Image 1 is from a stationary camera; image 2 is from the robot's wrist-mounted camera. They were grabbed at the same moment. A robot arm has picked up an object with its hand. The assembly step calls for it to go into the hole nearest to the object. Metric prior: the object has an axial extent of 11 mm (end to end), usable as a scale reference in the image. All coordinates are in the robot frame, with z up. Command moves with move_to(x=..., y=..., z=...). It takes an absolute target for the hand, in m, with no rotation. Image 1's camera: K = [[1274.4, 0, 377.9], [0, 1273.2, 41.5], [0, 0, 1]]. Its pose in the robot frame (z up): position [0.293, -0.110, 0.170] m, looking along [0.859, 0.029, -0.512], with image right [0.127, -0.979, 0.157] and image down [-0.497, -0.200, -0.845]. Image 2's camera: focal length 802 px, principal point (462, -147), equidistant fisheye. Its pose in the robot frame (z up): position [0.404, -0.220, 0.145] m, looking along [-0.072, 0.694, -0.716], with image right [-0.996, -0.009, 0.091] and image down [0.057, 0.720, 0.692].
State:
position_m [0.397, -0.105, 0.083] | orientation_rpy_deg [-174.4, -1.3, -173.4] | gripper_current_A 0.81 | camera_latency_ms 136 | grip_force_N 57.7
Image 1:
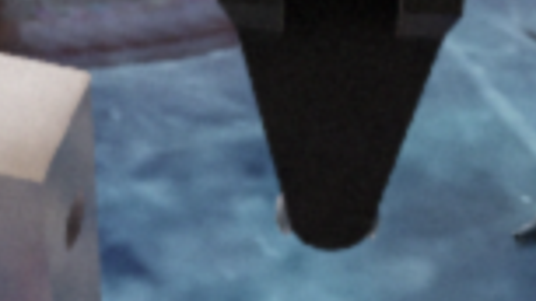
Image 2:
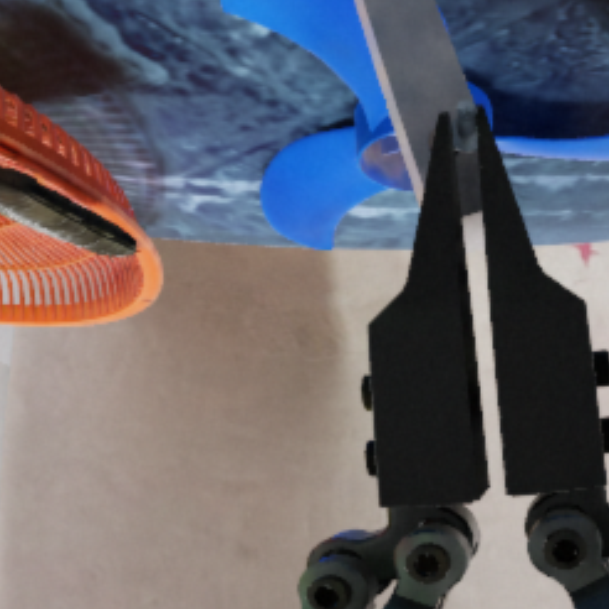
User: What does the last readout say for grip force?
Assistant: 57.7 N
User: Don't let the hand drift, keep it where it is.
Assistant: move_to(x=0.397, y=-0.105, z=0.083)
